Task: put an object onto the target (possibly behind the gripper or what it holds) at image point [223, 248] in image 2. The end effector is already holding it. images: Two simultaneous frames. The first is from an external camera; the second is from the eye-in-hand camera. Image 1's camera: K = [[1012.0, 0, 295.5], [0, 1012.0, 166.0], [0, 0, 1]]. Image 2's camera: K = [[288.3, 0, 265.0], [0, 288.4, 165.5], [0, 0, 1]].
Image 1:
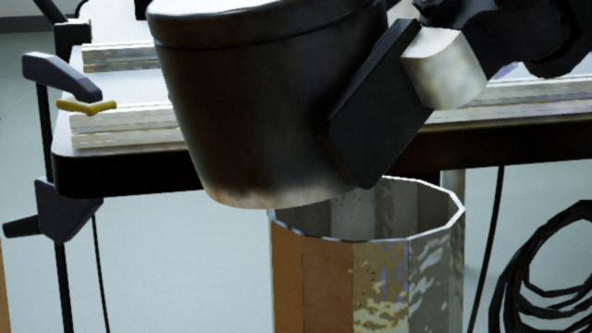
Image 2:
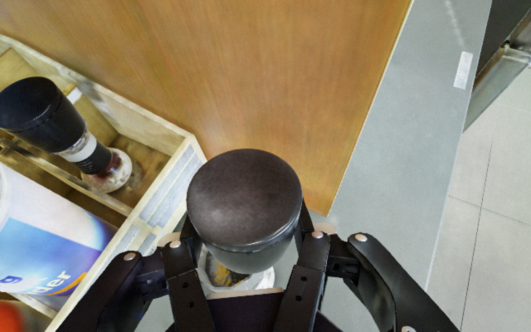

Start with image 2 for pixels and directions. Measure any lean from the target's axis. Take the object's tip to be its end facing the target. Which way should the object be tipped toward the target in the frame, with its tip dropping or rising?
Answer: rising
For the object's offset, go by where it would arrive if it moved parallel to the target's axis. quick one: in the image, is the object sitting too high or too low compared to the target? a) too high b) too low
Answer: a
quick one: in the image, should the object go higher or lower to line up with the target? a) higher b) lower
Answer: b
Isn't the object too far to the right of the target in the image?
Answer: Yes
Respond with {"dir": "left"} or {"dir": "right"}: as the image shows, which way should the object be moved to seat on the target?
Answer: {"dir": "left"}
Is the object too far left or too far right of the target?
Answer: right
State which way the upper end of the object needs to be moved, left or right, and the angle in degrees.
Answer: Left, 3 degrees
